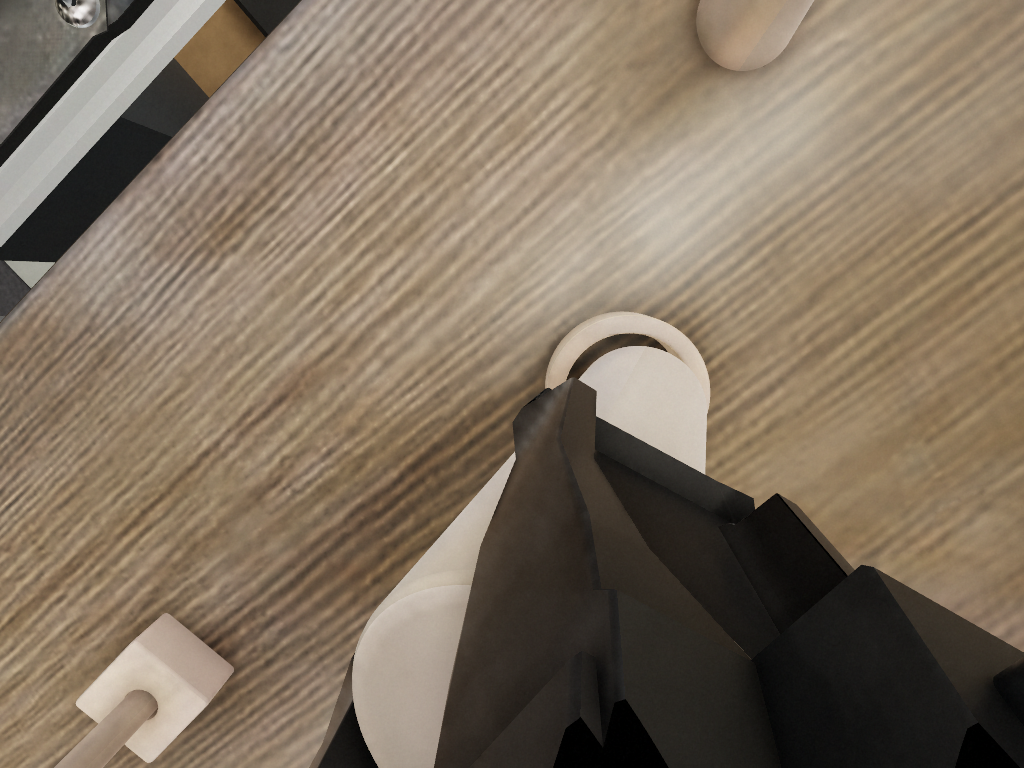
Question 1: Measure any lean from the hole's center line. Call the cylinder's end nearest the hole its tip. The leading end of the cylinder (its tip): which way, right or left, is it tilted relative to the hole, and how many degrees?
Right, 16.4°
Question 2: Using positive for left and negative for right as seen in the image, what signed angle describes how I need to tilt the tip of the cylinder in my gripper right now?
16.4°
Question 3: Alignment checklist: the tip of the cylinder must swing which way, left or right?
left
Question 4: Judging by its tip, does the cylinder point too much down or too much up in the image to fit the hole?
up
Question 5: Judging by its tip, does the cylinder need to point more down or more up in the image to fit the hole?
down
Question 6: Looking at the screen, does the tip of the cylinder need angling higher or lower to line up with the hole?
Lower
